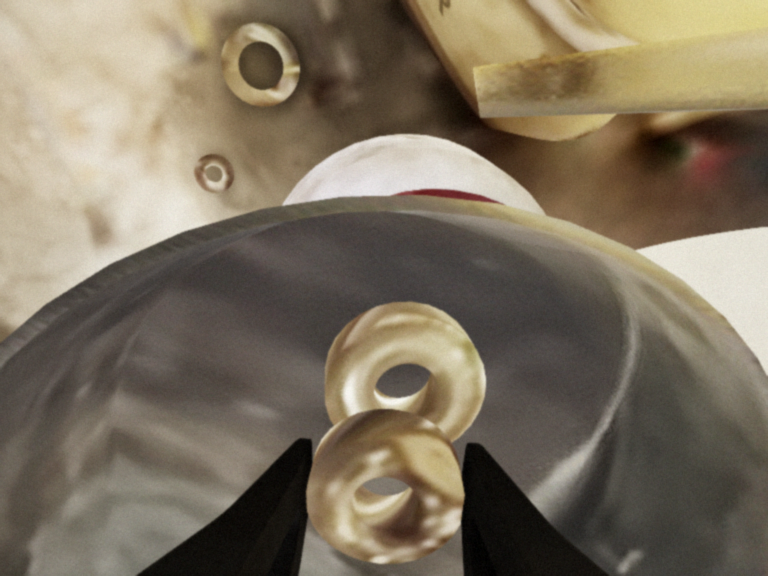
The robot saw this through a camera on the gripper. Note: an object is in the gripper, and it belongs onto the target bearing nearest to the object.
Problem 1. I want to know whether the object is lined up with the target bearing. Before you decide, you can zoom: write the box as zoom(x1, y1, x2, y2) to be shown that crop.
zoom(110, 196, 490, 576)
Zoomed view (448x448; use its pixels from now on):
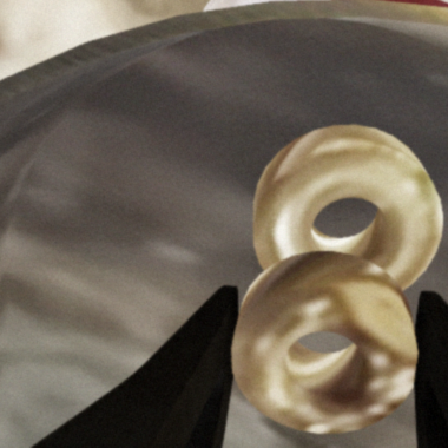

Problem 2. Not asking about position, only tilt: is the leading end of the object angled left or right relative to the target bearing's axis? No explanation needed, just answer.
Right

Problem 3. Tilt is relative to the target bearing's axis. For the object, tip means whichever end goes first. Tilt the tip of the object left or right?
Left

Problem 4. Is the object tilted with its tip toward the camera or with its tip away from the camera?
It's tilted 2° with its tip away from the camera.

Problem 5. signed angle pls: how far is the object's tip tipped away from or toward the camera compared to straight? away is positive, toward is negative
+2°

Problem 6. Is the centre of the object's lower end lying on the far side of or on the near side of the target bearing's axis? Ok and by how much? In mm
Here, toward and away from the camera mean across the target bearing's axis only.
12.1 mm to the far side

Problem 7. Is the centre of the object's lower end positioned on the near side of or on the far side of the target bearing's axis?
Far side

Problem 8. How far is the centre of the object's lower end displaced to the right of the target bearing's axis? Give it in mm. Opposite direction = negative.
-8.6

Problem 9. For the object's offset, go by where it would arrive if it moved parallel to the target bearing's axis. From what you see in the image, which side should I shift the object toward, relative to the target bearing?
The right
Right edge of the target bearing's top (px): (443, 211)
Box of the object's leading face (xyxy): [240, 251, 412, 391]
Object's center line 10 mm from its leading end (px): (324, 362)
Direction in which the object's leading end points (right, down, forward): [0.04, -0.34, 0.94]
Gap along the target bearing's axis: 11.8 mm
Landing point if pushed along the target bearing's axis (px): (319, 287)
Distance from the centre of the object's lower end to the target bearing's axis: 14.8 mm
